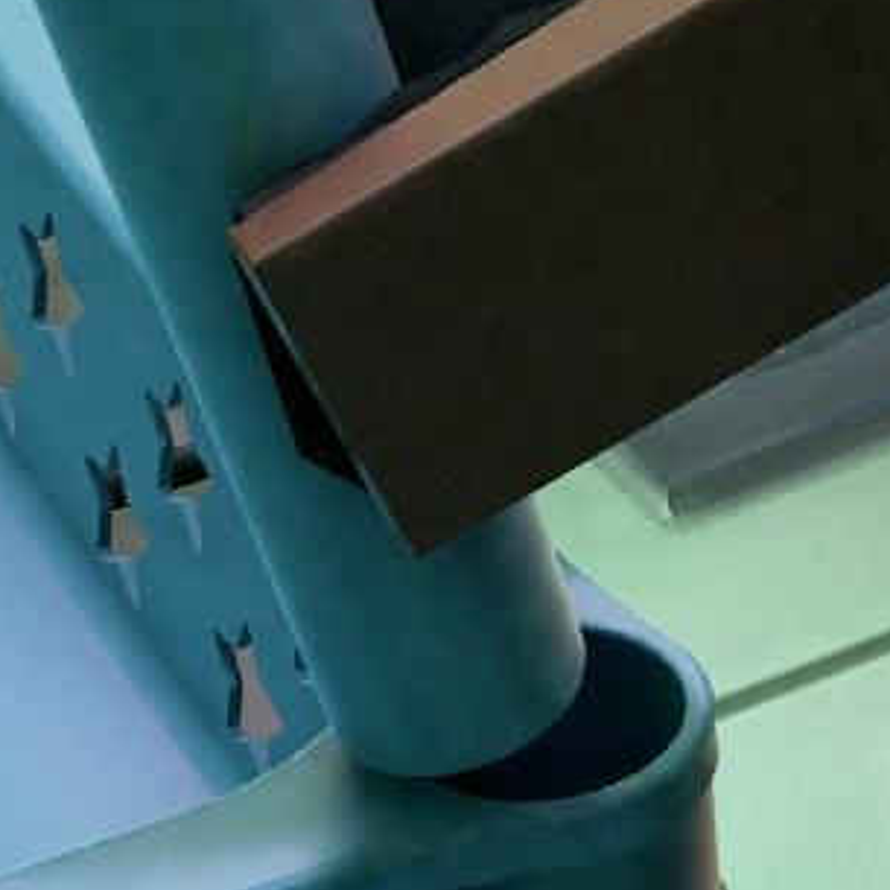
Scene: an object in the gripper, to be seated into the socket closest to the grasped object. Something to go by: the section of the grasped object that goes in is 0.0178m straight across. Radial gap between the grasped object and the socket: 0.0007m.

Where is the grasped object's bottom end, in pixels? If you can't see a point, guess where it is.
(461, 695)
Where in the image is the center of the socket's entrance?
(539, 709)
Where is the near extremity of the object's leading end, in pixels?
(472, 781)
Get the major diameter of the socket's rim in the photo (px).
292 px
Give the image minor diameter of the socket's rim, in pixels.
174 px
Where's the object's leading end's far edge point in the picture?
(452, 611)
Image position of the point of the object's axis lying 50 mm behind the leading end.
(244, 107)
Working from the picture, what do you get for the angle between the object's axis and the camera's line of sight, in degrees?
51°
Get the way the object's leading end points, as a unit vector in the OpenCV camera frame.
[0.25, 0.76, 0.60]
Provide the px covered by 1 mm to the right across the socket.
15.1
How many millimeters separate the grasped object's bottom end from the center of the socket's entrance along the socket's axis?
3 mm
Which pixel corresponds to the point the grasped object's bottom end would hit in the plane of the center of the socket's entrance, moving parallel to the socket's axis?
(465, 727)
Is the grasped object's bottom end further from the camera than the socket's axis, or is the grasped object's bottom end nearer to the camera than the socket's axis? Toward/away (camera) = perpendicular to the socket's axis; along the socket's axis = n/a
Nearer
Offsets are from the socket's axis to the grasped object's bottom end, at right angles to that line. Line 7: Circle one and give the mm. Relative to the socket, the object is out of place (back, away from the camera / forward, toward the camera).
Forward, toward the camera, 1 mm
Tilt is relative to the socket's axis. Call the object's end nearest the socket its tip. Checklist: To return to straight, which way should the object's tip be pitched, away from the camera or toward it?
The tip should be pitched 3° toward the camera.
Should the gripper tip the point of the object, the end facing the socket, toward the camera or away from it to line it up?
Toward the camera
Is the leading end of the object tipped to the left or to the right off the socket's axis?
Right
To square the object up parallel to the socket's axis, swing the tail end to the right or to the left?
Right
